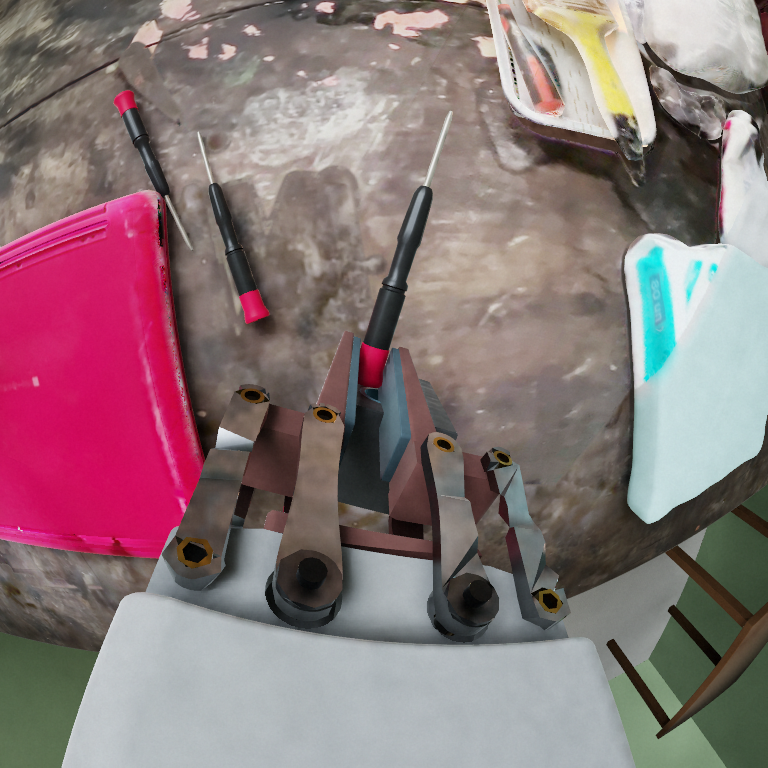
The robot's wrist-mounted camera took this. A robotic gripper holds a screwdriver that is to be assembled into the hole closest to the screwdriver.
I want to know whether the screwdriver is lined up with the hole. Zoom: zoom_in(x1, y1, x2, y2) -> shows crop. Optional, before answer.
zoom_in(250, 230, 440, 420)
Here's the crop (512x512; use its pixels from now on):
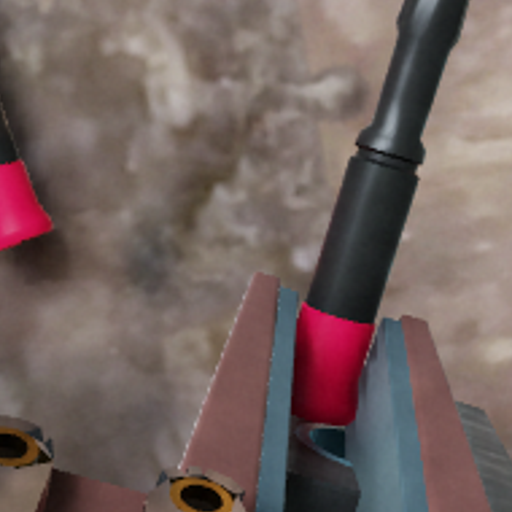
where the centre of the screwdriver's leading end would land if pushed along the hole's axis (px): [303, 431]
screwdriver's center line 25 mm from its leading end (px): [357, 255]
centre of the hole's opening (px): [369, 451]
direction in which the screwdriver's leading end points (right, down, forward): [-0.29, 0.93, 0.23]
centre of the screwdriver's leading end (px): [309, 409]
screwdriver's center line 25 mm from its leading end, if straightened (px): [355, 254]
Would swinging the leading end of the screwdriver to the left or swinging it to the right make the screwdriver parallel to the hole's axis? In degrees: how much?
right, 1 degree
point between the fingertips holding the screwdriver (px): [322, 362]
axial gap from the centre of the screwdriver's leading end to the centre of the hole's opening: 3.7 mm
